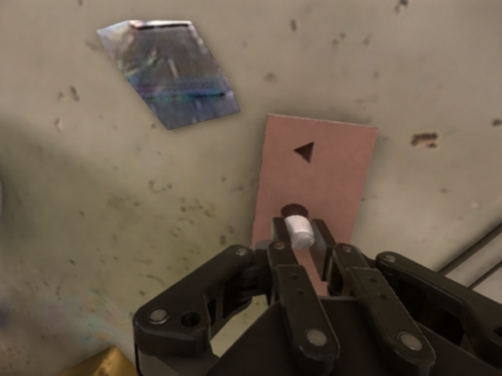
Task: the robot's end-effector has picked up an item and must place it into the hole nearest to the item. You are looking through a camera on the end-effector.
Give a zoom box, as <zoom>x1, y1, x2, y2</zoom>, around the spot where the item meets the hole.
<zoom>260, 180, 360, 280</zoom>
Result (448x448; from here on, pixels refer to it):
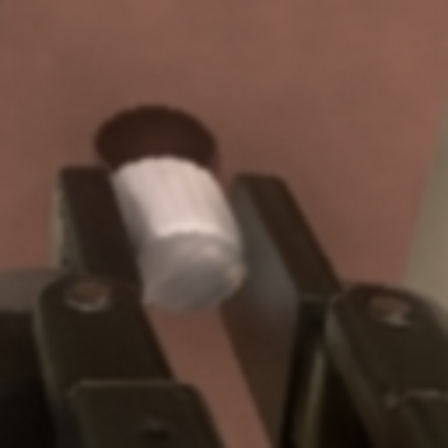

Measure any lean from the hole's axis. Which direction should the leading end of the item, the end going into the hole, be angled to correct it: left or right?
right

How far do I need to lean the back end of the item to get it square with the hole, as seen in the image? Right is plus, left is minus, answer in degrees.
-11°

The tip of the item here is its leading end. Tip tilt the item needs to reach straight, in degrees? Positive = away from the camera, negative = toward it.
+8°

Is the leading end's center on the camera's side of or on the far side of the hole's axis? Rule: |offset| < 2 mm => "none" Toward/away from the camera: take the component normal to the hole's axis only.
none

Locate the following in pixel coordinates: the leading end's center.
(158, 206)

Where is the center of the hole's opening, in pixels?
(155, 158)

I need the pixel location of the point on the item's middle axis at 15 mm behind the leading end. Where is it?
(183, 267)

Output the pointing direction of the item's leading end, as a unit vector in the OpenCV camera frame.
[-0.07, -0.41, 0.91]

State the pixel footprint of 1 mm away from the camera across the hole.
5.9

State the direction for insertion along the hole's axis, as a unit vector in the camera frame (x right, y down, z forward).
[0.13, -0.29, 0.95]

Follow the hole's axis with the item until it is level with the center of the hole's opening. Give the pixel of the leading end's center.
(155, 156)
